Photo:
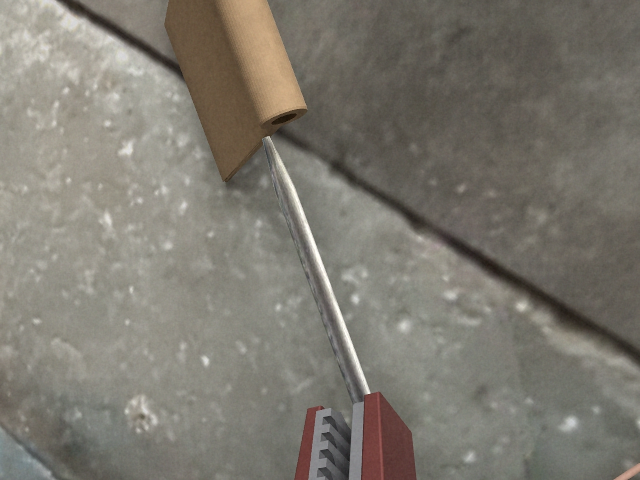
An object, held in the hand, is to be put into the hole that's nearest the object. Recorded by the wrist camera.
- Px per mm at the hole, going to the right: 4.3
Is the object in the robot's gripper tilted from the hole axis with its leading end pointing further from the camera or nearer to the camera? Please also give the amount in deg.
0°
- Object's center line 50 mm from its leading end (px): (335, 325)
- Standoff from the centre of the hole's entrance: 0.9 mm
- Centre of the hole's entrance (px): (284, 119)
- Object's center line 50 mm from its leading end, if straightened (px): (335, 325)
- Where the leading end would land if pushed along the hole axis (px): (264, 134)
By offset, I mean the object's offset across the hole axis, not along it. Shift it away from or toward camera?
Toward
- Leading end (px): (265, 137)
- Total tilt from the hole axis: 1°
